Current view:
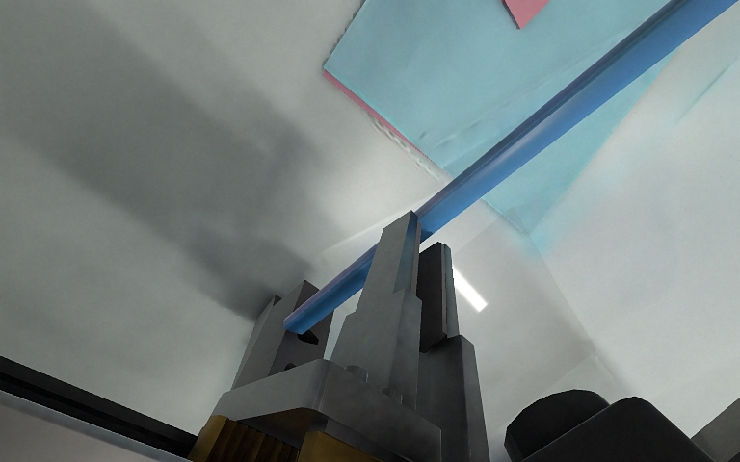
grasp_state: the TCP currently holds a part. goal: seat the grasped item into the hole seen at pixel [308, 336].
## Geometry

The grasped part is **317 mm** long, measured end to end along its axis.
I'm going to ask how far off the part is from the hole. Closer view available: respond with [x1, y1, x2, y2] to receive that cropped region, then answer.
[240, 250, 340, 350]
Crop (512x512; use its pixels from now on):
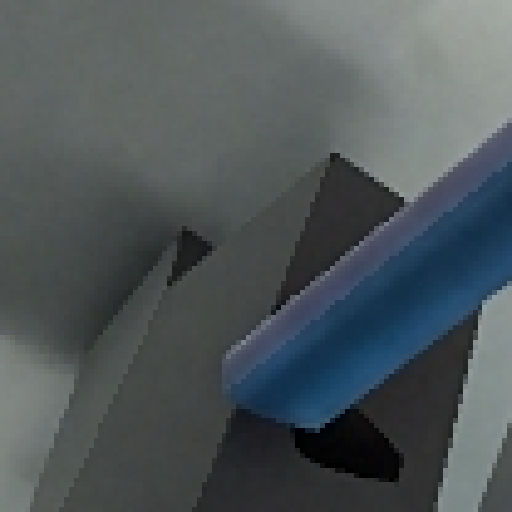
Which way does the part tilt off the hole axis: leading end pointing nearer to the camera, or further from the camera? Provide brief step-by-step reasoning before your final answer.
Leading end at (272, 392)
20 mm back along its center line: (389, 298)
If it were straight, that would be at (383, 311)
The difference has a component of 12.6 px further from the camera
At about 7.09 px/mm, that's 12.6 / 7.09 = 1.8 mm
Its back end leans asin(1.8 / 20) = 5° that way, so its leading end points nearer to the camera
Answer: Nearer
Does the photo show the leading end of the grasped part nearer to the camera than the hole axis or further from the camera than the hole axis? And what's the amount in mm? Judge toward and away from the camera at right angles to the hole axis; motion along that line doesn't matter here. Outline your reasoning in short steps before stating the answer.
Leading end at (272, 392), hole at (349, 439)
Gap along the axis ≈ 2.3 mm
Pushed straight in, it lands at (260, 401)
Its miss has a component of 56.7 px nearer to the camera
Scale that way ≈ 7.32 px/mm
Offset = 56.7 / 7.32 = 7.7 mm
Answer: 7.7 mm nearer
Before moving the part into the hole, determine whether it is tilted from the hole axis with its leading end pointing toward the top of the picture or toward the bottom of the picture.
Down
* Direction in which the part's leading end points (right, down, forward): [-0.71, 0.61, 0.35]
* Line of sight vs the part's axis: 46°
